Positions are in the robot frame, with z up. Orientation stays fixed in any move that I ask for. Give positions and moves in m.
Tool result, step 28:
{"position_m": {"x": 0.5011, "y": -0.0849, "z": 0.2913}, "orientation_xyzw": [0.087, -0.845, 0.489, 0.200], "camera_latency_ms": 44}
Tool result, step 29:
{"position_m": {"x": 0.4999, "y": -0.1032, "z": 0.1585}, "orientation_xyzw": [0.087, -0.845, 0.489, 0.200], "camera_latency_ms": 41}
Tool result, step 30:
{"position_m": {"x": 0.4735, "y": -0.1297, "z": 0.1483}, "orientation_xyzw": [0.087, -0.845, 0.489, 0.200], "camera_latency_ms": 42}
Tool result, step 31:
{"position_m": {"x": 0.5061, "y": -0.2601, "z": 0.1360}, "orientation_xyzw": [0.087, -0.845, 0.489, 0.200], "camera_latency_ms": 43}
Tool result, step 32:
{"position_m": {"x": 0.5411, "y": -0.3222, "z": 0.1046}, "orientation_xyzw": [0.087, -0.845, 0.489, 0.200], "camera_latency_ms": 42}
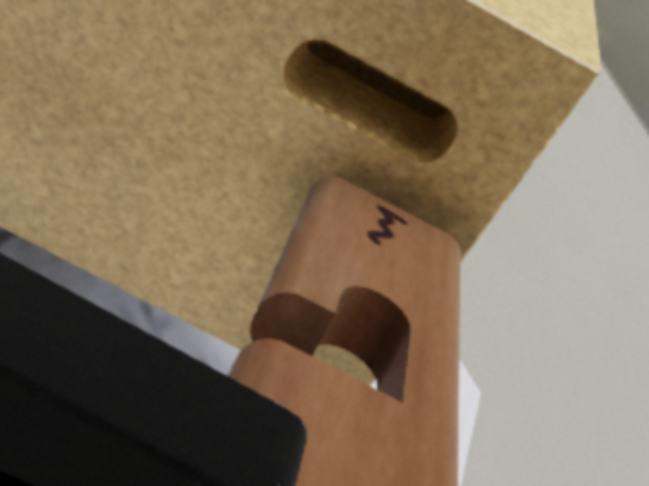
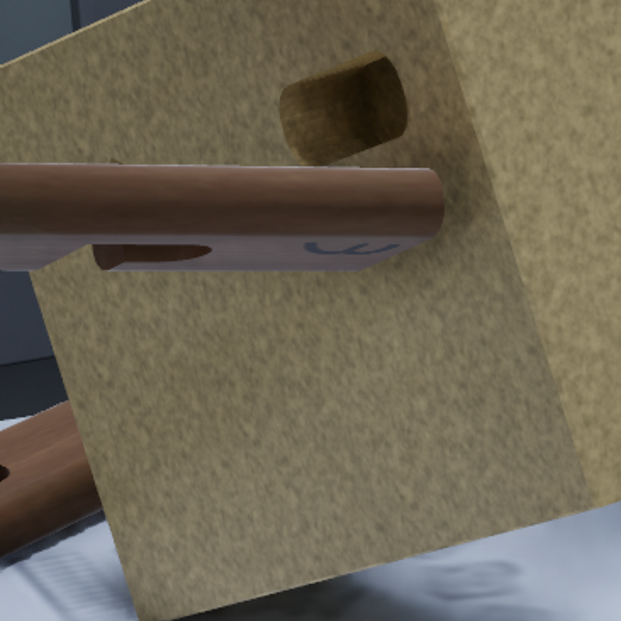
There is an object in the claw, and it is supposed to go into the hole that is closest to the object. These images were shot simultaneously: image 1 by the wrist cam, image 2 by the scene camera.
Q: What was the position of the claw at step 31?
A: {"x": 0.5061, "y": -0.2601, "z": 0.1360}
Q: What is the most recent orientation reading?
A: [0.087, -0.845, 0.489, 0.200]
